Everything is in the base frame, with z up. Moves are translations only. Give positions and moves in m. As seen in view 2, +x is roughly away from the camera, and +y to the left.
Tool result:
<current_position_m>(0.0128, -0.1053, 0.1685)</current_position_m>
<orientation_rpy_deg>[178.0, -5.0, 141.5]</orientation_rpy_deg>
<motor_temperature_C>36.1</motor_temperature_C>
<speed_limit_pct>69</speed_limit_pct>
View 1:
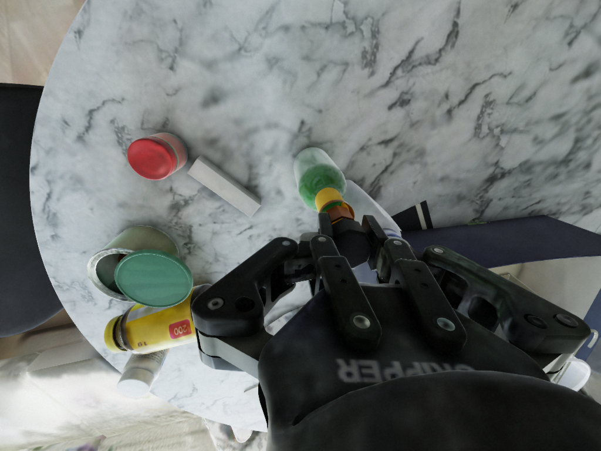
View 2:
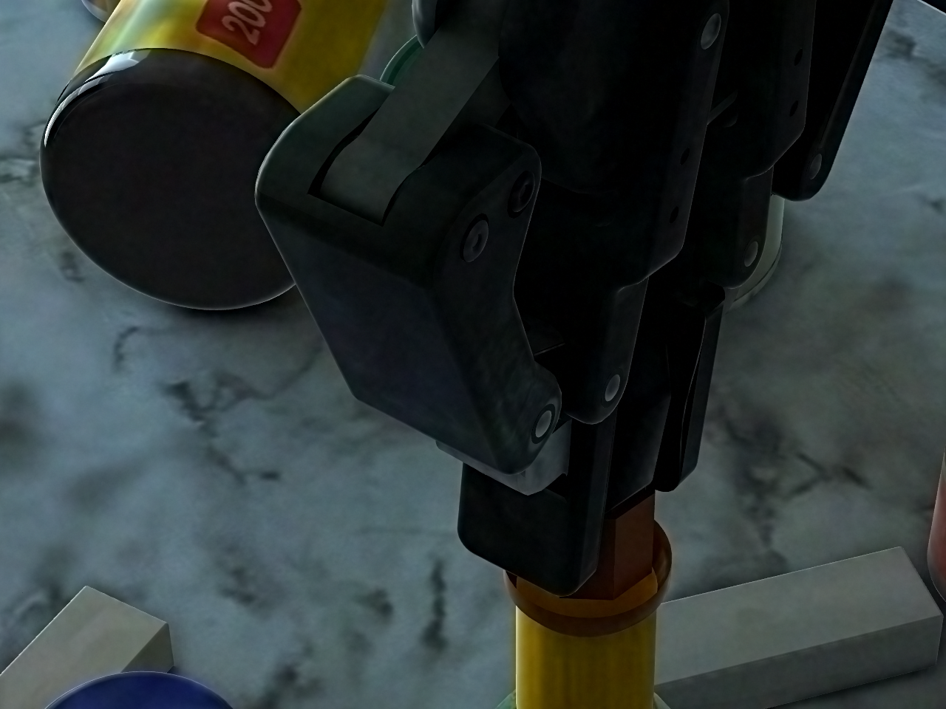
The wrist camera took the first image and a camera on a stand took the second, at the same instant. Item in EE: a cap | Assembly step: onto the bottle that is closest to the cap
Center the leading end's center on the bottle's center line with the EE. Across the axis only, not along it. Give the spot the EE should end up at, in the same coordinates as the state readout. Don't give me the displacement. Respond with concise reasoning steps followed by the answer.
Now at (0.0128, -0.1053, 0.1685)
Move by (-0.0007, -0.0032, 0.0000)
x: 0.0128 - 0.0007 = 0.0121
y: -0.1053 - 0.0032 = -0.1085
z: 0.1685 + 0.0000 = 0.1685
Answer: (0.0121, -0.1085, 0.1685)
